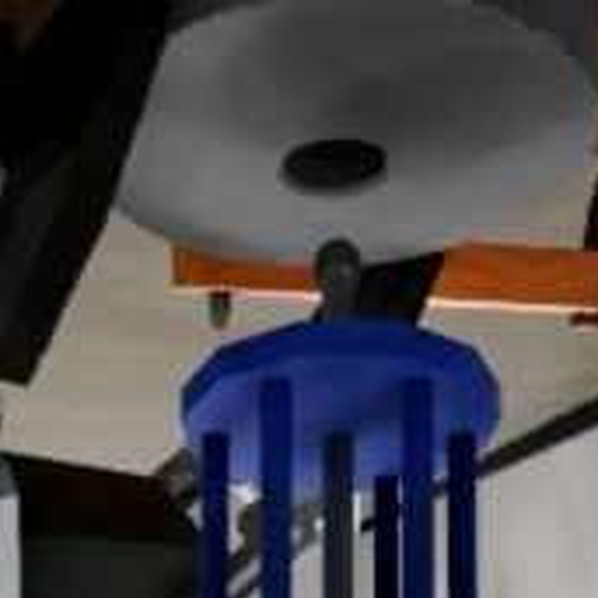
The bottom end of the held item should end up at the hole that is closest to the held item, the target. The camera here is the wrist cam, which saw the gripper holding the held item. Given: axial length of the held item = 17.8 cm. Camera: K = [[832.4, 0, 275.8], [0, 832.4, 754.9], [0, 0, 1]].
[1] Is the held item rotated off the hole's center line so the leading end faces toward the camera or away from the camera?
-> Away

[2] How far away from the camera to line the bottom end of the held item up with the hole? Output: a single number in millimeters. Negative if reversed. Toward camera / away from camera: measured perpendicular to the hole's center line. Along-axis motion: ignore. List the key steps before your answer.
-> Leading end at (337, 243), hole at (334, 169)
Gap along the axis ≈ 11.4 mm
Pushed straight in, it lands at (337, 164)
Its miss has a component of 5.3 px toward the camera
Scale that way ≈ 3.21 px/mm
Offset = 5.3 / 3.21 = 1.7 mm
Final answer: 1.7
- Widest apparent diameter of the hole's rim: 109 px
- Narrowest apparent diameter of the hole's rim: 55 px
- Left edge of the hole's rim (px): (280, 172)
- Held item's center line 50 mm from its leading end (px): (338, 549)
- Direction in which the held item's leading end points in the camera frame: [0.00, -1.00, 0.05]
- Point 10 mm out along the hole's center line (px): (334, 238)
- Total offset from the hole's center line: 1.7 mm
